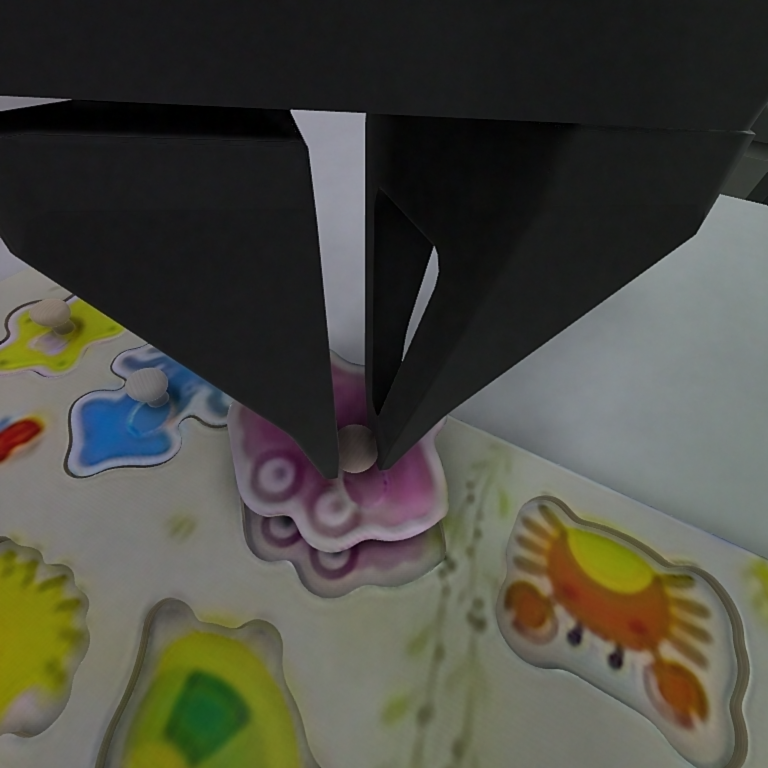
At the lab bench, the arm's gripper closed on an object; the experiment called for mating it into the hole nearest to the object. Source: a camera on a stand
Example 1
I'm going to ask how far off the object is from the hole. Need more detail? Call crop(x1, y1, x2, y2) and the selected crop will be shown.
crop(160, 300, 550, 690)
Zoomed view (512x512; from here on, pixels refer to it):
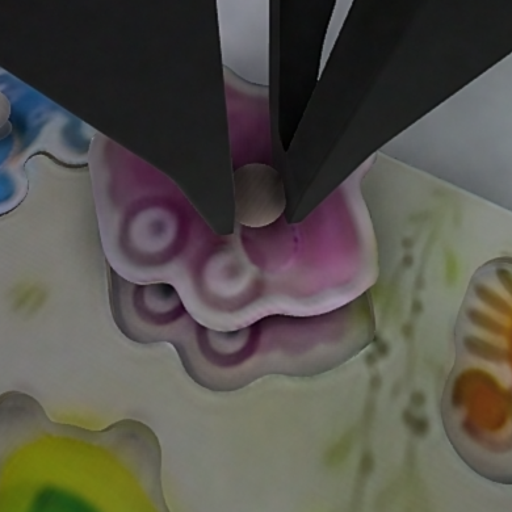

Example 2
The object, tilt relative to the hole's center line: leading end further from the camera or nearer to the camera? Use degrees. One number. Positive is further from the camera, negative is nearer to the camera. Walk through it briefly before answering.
If it were straight, the object would be seen about 28° from end-on
It's seen about 15° from end-on
Its top leans 28 - 15 = 13° nearer to the camera, so its leading end points further from the camera
So: +13

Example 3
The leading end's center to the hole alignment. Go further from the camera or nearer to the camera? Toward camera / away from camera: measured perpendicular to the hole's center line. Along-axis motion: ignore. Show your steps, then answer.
Leading end at x=240, y=193, hole at x=240, y=253
Gap along the axis ≈ 13.3 mm
Pushed straight in, it lands at x=243, y=220
Its miss has a component of 32.2 px further from the camera
Scale that way ≈ 4.03 px/mm
Offset = 32.2 / 4.03 = 8.0 mm
So: Nearer

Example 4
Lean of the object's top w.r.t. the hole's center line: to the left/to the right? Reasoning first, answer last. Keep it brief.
Leading end at x=240, y=193
10 mm back along its center line: x=241, y=180
If it were straight, that would be at x=238, y=169
The difference has a component of 2.1 px to the right
At about 5.05 px/mm, that's 2.1 / 5.05 = 0.4 mm
Its top leans asin(0.4 / 10) = 2° that way, so its leading end points to the left
So: Right
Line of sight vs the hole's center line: 22°
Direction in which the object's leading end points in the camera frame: [-0.12, 0.41, 0.90]
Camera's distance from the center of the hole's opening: 11.4 cm
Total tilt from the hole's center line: 14°
